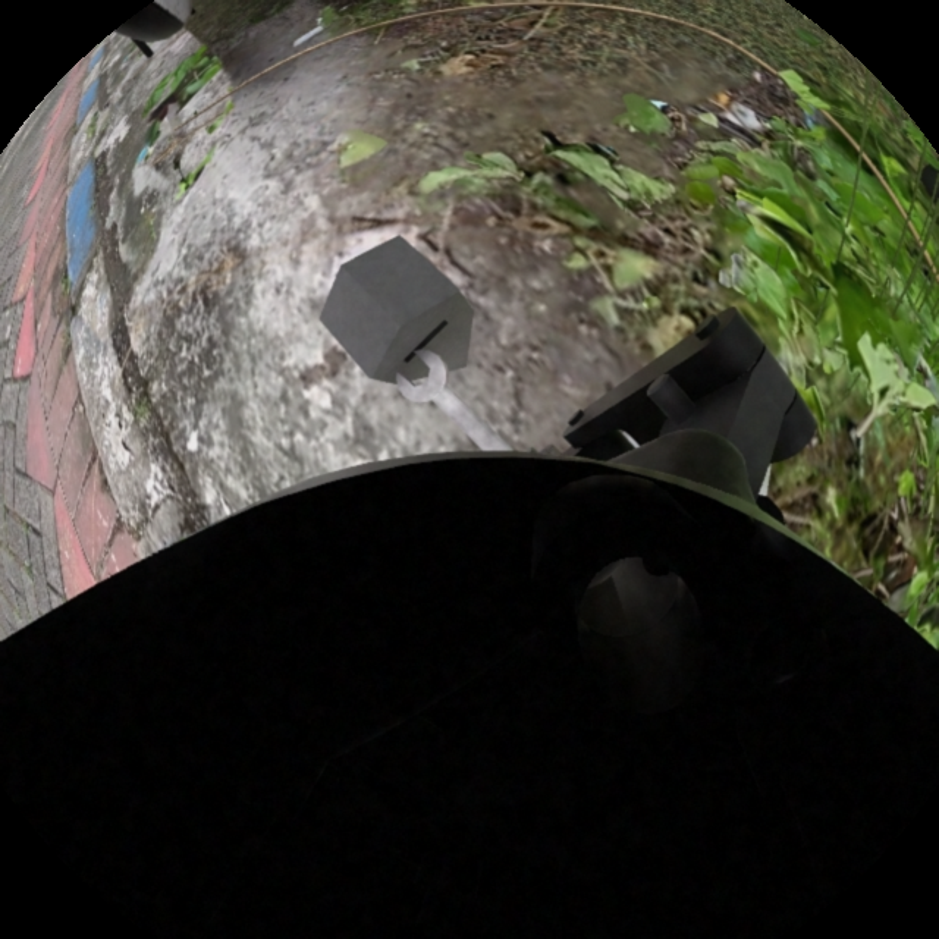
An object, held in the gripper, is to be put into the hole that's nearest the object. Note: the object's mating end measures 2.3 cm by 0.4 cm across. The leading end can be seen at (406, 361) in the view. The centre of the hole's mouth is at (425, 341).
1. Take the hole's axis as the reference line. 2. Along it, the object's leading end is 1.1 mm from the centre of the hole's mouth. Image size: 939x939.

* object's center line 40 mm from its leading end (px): (472, 424)
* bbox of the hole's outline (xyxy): [402, 319, 448, 363]
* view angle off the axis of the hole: 69 deg
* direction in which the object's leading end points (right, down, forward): [-0.70, -0.70, 0.12]
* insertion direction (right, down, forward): [-0.66, -0.75, 0.05]
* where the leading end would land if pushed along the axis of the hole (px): (405, 359)
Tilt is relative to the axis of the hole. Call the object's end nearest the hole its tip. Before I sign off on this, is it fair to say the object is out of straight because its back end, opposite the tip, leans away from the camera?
No
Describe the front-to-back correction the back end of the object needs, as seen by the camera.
Leaning away from the camera
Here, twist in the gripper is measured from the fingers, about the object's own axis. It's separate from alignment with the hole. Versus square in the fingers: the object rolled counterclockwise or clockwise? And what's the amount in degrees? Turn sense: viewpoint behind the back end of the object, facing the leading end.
0 deg
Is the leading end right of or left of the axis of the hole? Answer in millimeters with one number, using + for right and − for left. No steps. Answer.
-11.7
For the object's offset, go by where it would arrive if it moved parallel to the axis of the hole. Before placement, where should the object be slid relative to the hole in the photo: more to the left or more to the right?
It should be slid more to the right.
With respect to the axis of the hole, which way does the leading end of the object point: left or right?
left
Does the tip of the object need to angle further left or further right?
Further right
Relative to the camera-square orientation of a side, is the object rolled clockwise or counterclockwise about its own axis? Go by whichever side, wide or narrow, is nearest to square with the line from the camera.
counterclockwise
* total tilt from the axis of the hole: 5 deg
